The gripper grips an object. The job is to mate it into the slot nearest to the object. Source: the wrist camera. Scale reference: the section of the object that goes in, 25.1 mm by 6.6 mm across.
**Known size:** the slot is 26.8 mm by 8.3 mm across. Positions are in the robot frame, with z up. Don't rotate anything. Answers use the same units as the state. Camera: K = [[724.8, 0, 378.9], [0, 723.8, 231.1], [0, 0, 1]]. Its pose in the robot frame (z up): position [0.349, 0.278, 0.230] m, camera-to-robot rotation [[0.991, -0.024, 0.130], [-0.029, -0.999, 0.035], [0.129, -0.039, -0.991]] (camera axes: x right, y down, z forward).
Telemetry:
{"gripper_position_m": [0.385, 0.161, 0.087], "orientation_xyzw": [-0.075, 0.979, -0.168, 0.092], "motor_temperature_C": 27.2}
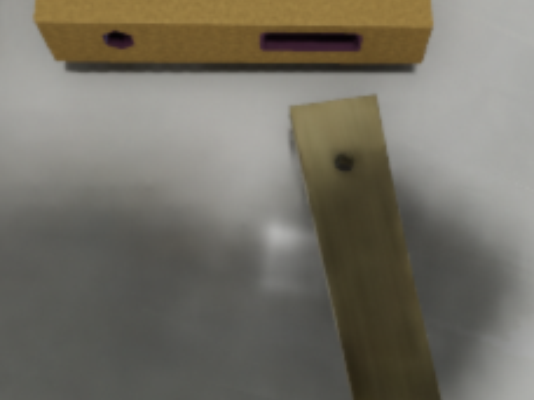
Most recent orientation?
[-0.075, 0.979, -0.168, 0.092]
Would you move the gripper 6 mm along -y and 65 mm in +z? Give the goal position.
[0.385, 0.155, 0.152]
